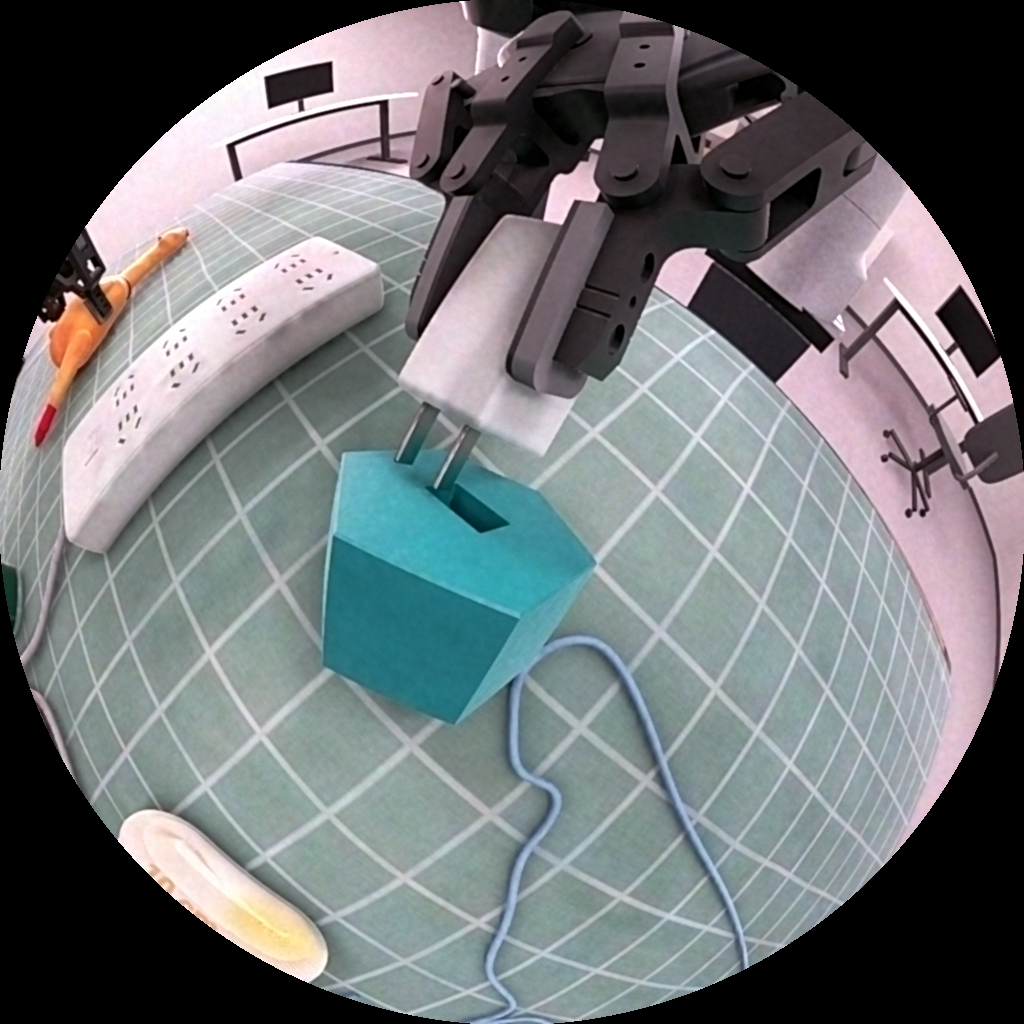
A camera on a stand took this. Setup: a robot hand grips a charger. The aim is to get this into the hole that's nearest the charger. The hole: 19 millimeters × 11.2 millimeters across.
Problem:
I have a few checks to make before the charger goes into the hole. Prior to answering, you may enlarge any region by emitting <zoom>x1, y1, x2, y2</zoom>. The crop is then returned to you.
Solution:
<zoom>310, 270, 650, 610</zoom>
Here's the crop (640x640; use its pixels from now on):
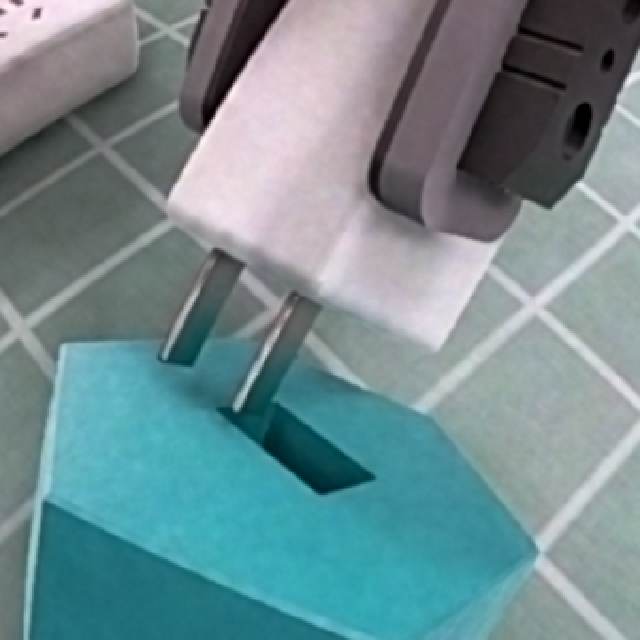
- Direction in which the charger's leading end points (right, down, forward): [-0.49, 0.85, 0.18]
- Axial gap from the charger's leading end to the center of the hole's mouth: 2 mm
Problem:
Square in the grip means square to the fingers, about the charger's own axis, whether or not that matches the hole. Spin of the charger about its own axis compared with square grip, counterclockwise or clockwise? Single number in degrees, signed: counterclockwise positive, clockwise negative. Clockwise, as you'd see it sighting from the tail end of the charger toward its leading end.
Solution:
+7
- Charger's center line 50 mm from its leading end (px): [411, 36]
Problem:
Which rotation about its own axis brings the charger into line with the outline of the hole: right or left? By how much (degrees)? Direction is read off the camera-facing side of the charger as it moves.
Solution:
Left, 8°
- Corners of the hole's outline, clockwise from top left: [213, 408], [275, 400], [378, 478], [320, 496]
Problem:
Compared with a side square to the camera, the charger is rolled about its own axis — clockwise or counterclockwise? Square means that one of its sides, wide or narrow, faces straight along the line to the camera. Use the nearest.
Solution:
Clockwise
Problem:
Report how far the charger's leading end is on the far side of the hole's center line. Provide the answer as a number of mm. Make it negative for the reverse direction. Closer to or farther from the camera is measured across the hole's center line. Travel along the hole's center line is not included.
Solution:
+2
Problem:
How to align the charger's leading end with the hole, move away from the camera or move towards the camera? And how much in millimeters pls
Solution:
Towards, 2 mm
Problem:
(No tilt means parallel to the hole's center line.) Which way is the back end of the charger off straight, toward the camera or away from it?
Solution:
Away from the camera, by 12°.
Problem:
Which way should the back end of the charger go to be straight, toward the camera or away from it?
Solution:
Toward the camera, by 12°.
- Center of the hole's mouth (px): [295, 443]
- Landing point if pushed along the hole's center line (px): [203, 403]
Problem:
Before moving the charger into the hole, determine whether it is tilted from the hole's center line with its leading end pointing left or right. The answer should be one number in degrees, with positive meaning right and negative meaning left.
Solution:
-8
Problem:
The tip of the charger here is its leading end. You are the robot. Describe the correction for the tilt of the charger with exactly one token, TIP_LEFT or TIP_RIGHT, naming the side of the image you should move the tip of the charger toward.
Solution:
TIP_RIGHT
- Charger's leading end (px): [208, 388]
